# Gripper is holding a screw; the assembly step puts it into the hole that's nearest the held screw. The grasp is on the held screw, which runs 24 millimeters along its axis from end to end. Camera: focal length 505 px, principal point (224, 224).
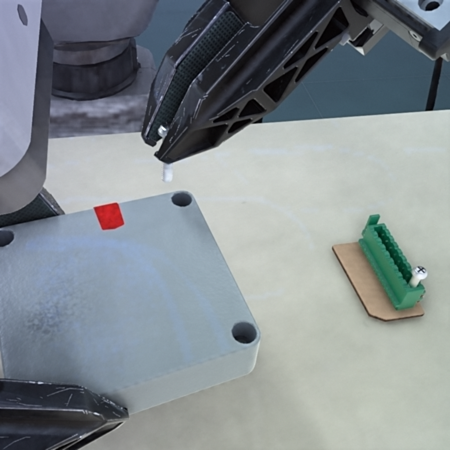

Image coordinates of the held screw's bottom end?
(166, 179)
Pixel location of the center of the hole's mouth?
(181, 199)
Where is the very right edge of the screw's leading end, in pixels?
(172, 180)
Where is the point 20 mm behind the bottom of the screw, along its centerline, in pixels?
(168, 135)
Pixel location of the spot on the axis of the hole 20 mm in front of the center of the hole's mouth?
(182, 160)
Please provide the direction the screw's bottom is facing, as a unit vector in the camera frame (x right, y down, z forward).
[-0.10, 0.73, 0.68]
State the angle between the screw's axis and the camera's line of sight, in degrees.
52°
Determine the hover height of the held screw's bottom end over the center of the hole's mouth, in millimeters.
12.1 mm
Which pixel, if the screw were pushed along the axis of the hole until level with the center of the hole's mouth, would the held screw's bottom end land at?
(167, 202)
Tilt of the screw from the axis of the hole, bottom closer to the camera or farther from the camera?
closer
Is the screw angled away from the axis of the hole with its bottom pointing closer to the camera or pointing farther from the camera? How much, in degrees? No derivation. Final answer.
closer, 4°
